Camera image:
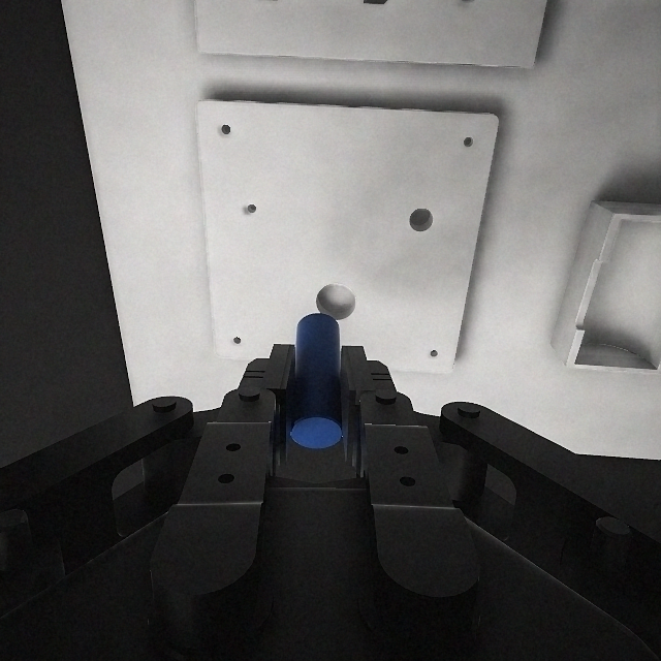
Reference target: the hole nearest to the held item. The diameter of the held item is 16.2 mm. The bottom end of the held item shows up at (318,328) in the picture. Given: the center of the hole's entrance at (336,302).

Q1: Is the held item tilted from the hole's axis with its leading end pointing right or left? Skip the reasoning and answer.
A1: Left

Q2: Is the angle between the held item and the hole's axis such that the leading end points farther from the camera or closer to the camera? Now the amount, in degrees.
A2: Closer, 12.4 degrees

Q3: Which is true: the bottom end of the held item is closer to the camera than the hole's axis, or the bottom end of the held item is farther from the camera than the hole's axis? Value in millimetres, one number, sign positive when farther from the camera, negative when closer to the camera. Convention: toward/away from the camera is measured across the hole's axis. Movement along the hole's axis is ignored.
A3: -1.1
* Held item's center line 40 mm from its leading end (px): (317,410)
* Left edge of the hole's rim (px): (316,299)
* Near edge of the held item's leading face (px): (320,312)
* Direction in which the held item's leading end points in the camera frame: [-0.01, -0.65, 0.76]
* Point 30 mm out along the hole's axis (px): (332,334)
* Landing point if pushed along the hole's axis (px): (323,297)
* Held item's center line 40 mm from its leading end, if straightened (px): (307,388)
